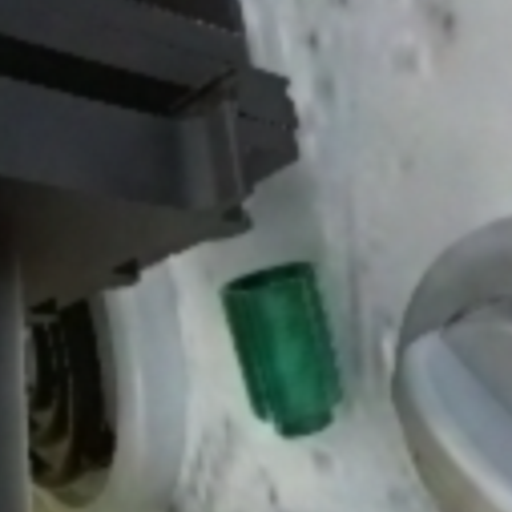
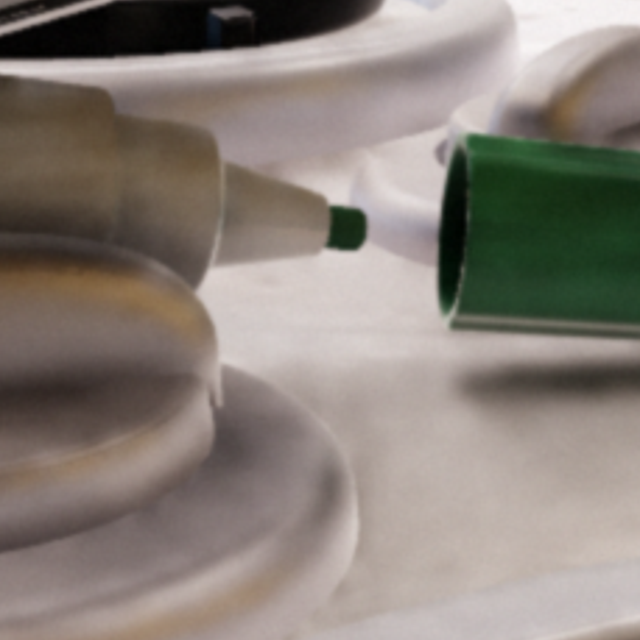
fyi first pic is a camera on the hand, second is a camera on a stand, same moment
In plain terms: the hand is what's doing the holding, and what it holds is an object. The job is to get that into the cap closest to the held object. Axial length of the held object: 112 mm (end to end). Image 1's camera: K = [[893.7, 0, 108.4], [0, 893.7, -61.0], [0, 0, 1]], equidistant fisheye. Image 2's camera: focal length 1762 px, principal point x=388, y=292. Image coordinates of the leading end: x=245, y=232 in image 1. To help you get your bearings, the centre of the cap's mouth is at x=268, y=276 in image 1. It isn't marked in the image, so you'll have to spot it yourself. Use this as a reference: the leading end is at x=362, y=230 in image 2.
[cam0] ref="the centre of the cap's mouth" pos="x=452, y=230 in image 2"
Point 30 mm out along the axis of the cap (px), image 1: x=223, y=100
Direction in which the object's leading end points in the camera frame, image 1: [0.41, 0.84, -0.36]
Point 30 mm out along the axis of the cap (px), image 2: x=86, y=201
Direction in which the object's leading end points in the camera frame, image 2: [0.93, 0.09, 0.36]
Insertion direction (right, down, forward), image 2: [0.99, 0.08, 0.12]
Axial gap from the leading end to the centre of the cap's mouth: 7.8 mm
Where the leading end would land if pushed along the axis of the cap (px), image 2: x=457, y=238
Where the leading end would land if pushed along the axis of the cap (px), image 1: x=256, y=276
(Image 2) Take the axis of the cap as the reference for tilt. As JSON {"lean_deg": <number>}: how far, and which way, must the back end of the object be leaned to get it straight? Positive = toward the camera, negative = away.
{"lean_deg": -14}
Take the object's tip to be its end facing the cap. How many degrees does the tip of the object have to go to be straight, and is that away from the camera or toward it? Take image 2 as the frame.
14°, toward the camera
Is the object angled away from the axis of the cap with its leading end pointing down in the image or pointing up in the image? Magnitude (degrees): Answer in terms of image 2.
Down, 2°
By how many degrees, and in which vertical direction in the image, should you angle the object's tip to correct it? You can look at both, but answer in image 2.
2° up
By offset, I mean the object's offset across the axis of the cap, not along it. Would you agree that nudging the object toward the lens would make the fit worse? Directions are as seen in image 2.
Yes
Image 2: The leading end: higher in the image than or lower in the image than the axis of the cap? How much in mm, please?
Lower, 0.6 mm
